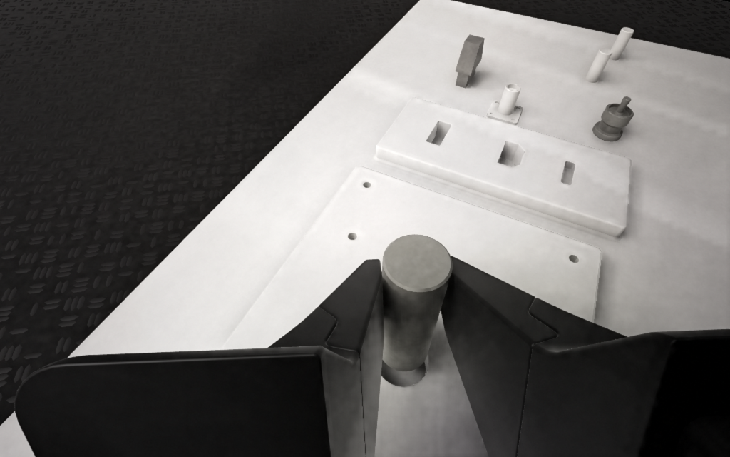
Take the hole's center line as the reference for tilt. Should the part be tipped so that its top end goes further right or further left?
right
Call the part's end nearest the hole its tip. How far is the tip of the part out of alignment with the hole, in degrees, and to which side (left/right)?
2 degrees, right
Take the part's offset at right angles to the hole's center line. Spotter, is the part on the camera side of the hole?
No
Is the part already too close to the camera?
No
